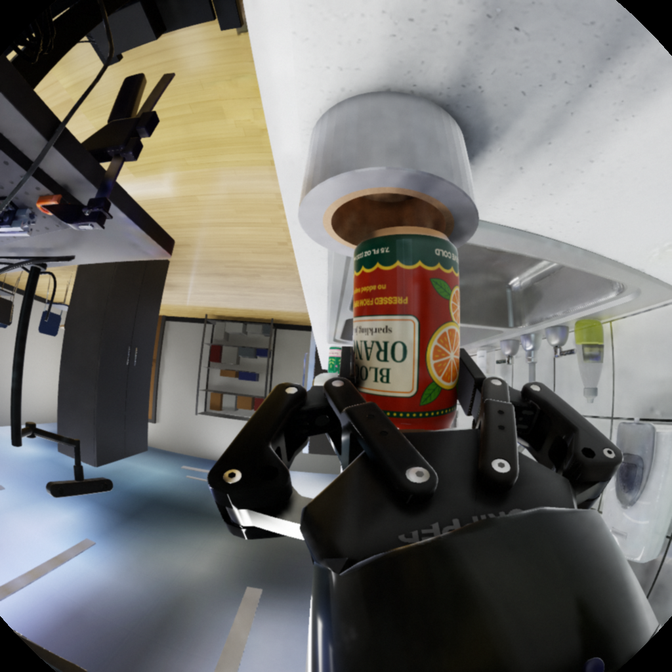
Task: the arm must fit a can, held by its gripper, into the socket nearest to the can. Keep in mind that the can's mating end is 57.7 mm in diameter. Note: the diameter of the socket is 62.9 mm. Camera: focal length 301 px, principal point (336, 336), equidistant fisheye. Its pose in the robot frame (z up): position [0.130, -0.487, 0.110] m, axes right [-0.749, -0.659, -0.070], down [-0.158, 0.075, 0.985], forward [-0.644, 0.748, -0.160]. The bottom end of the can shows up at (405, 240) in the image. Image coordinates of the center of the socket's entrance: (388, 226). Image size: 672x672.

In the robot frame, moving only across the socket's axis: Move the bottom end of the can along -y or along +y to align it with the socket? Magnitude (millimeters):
4 mm +y

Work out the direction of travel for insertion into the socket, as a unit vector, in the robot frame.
[0.00, 0.00, -1.00]

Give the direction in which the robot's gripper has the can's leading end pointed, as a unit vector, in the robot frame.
[0.15, -0.08, -0.99]

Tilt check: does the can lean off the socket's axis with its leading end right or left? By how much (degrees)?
1° left

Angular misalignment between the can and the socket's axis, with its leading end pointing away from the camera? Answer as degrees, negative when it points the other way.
-10

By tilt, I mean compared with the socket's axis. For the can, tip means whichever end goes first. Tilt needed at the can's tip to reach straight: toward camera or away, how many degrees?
Away, 10°

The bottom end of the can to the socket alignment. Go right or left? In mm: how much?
9 mm left

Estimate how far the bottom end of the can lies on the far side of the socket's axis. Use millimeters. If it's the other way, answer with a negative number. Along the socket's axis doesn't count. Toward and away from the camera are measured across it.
+6

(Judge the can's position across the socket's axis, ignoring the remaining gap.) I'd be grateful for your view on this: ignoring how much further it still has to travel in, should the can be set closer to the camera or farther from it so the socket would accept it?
closer
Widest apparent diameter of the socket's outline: 114 px
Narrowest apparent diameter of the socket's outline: 58 px
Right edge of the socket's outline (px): (445, 228)
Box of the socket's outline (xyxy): [331, 193, 445, 251]
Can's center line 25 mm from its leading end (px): (406, 284)
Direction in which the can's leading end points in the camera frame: [0.02, -1.00, 0.00]
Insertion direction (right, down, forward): [0.07, -0.98, 0.16]
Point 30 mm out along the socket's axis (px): (387, 277)
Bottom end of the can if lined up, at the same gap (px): (388, 235)
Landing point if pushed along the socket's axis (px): (405, 232)
